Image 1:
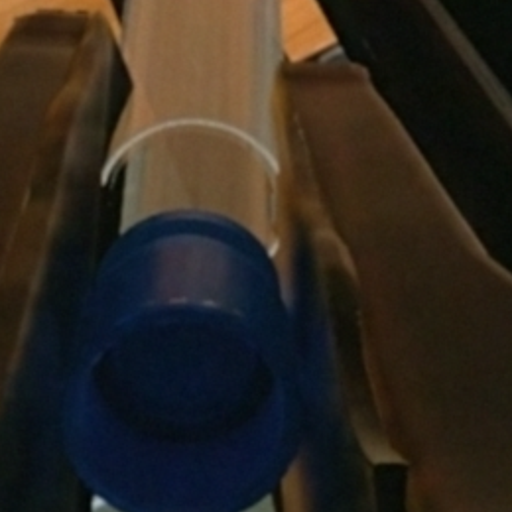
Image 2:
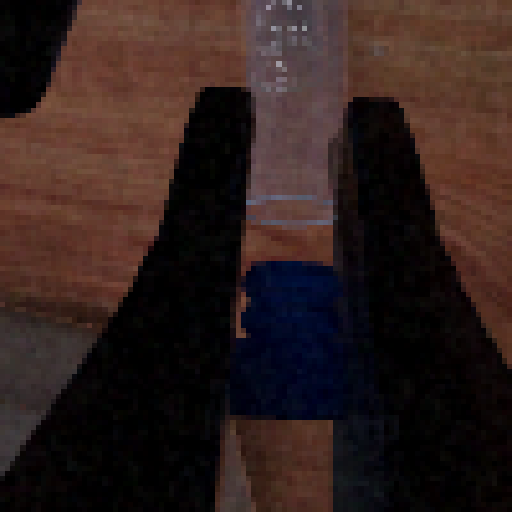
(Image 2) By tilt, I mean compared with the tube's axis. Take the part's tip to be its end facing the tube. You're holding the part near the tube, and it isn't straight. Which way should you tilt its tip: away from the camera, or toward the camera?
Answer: away

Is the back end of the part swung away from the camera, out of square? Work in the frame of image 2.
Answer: Yes

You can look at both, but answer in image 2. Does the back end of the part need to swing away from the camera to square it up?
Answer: No

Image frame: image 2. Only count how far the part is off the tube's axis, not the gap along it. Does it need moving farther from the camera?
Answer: Yes.
